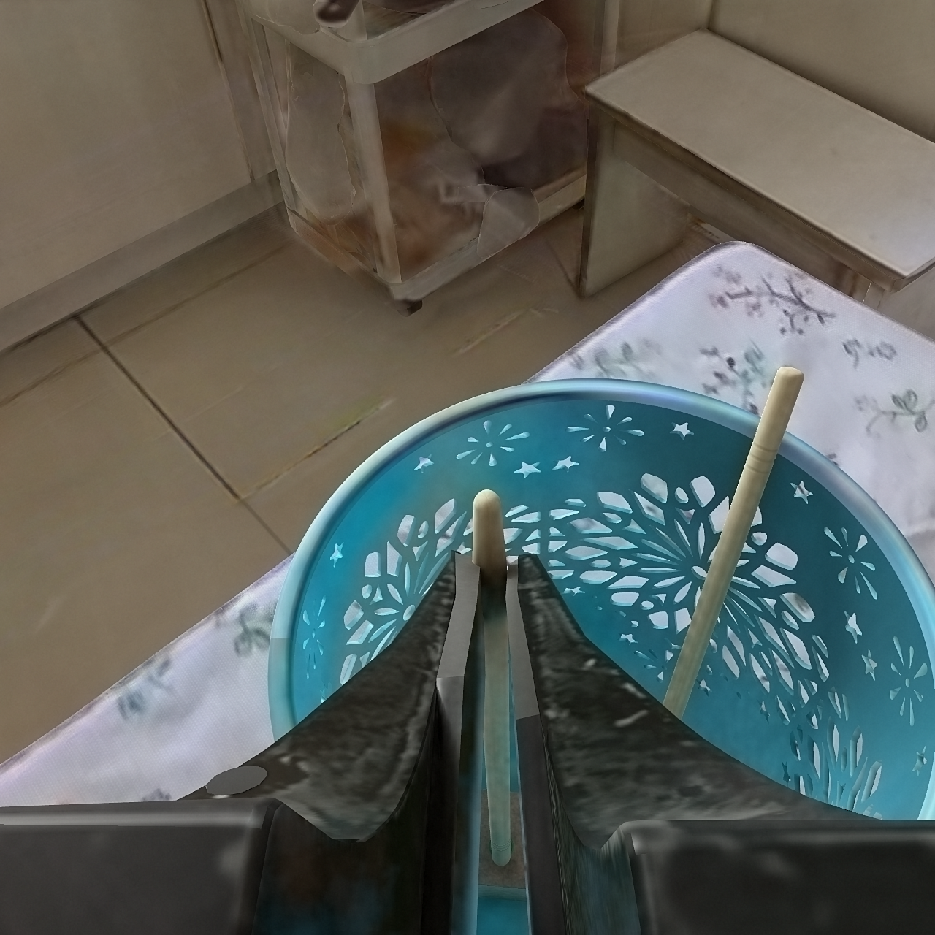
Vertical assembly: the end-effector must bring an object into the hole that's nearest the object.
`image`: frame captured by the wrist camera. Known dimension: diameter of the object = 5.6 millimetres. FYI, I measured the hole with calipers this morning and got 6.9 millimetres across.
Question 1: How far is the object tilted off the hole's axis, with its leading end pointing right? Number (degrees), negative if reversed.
-1

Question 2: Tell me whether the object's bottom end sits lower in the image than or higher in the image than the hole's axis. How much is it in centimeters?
0.35 cm lower

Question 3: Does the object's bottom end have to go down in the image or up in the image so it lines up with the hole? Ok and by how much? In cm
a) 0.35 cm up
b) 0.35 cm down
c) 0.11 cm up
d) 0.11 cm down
a

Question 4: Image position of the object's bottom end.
[501, 857]

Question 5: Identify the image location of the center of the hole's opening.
[501, 846]

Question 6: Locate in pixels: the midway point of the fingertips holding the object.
[489, 549]

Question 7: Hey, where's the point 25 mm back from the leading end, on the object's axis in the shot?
[500, 834]

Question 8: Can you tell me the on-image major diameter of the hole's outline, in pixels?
24

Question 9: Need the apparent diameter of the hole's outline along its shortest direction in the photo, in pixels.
22

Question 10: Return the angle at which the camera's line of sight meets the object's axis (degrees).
14

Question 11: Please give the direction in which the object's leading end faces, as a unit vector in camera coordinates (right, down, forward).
[0.04, 0.60, 0.80]

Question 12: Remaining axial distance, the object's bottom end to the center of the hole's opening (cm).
Unclear from nearly end-on: roughly 0.00 to 1.00 cm. A side view would help.

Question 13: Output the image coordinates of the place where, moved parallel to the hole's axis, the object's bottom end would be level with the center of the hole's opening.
[501, 858]

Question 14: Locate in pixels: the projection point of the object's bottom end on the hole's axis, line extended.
[501, 845]

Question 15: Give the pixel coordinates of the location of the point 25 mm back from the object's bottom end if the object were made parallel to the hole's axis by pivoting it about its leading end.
[498, 834]

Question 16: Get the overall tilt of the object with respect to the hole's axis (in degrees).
1
